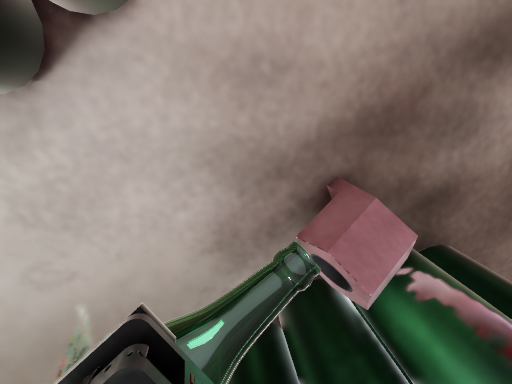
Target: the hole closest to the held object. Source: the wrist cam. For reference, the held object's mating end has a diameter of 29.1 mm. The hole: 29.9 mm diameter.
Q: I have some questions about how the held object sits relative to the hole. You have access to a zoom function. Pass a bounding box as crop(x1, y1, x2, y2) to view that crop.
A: crop(130, 134, 380, 384)
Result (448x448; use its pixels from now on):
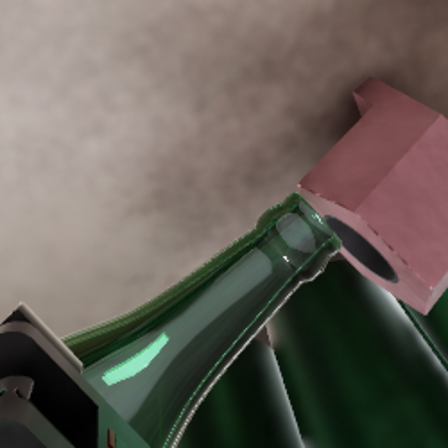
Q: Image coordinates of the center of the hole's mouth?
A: (358, 248)
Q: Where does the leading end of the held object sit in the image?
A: (318, 217)
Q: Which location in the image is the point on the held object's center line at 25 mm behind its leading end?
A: (267, 262)
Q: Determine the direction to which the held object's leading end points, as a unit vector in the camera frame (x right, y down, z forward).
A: [0.76, -0.65, 0.07]
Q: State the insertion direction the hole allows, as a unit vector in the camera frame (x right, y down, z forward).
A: [0.72, -0.65, 0.26]
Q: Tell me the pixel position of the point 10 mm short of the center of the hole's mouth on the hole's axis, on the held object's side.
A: (340, 268)
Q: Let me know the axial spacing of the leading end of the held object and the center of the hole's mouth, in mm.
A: 3 mm
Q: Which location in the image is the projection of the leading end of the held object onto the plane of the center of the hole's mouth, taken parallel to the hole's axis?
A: (323, 212)
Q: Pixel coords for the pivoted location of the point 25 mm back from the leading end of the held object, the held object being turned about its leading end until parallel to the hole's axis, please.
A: (271, 267)
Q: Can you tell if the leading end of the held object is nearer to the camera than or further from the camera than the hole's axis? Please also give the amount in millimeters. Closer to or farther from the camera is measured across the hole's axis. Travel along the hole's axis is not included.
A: Hard to tell from this view: probably between 11 mm nearer and 1 mm further. I'd look again from closer, or from another side.
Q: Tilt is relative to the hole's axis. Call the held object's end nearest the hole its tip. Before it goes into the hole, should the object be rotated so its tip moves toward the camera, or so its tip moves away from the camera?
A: It should be rotated so its tip moves away from the camera.
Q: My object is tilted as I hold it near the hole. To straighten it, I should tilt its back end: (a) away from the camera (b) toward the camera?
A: b
